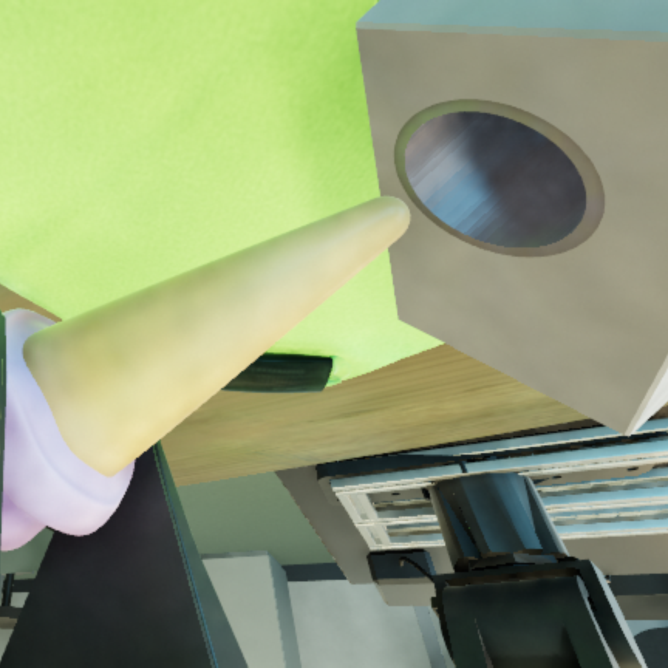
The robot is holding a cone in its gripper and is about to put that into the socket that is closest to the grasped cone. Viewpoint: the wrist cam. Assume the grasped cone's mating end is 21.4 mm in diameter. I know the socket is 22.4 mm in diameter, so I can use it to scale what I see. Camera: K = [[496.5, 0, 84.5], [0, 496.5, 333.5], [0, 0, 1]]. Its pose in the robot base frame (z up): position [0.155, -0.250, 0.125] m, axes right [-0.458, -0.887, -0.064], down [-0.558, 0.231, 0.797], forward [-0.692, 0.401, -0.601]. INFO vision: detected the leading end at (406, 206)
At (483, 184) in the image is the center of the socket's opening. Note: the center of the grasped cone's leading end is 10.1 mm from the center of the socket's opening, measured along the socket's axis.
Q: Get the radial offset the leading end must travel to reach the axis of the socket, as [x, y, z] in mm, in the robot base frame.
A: [-4.4, -1.8, 2.1]
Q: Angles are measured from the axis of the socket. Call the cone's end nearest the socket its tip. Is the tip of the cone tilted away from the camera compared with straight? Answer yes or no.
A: no
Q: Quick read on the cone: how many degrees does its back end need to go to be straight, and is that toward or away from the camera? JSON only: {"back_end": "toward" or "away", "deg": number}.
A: {"back_end": "toward", "deg": 21}
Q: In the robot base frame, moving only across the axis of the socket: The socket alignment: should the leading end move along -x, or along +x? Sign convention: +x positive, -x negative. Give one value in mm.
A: -4.4
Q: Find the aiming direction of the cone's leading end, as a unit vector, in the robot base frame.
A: [0.21, -0.96, -0.20]
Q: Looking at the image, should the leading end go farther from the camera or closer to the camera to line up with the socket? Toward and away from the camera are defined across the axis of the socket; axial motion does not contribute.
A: Farther
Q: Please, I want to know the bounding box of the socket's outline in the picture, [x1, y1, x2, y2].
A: [404, 111, 585, 247]
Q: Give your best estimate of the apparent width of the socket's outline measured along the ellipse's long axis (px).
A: 190 px
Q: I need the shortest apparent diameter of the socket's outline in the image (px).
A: 124 px
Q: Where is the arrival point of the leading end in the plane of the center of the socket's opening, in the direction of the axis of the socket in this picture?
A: (463, 153)
